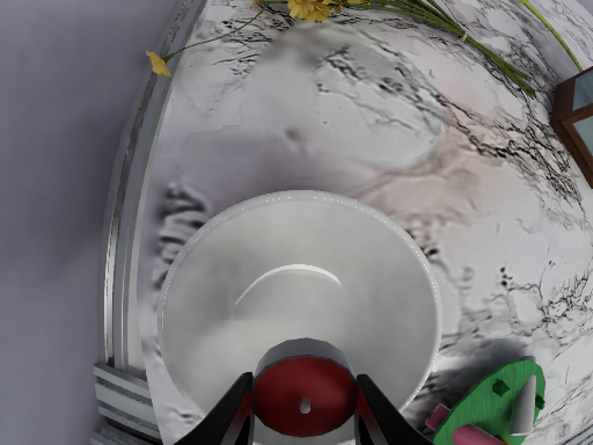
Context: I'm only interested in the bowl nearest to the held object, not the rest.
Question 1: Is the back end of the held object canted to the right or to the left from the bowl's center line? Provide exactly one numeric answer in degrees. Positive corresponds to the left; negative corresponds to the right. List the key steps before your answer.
Leading end at [303, 380]
20 mm back along its center line: [305, 411]
If it were straight, that would be at [306, 410]
The difference has a component of 1.3 px to the left
At about 3.09 px/mm, that's 1.3 / 3.09 = 0.4 mm
Its back end leans asin(0.4 / 20) = 1° that way, so its leading end points to the right
=> 1

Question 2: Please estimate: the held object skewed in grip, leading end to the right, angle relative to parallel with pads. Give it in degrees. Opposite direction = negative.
-1

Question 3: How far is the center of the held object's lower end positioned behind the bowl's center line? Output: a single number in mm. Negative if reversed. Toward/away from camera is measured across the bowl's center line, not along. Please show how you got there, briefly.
Leading end at [303, 380], bowl at [302, 349]
Gap along the axis ≈ 1.3 mm
Pushed straight in, it lands at [303, 378]
Its miss has a component of 29.8 px away from the viewer
Scale that way ≈ 2.18 px/mm
Offset = 29.8 / 2.18 = 13.7 mm
=> 13.7

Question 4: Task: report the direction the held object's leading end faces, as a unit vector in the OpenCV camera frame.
[0.00, 0.01, 1.00]
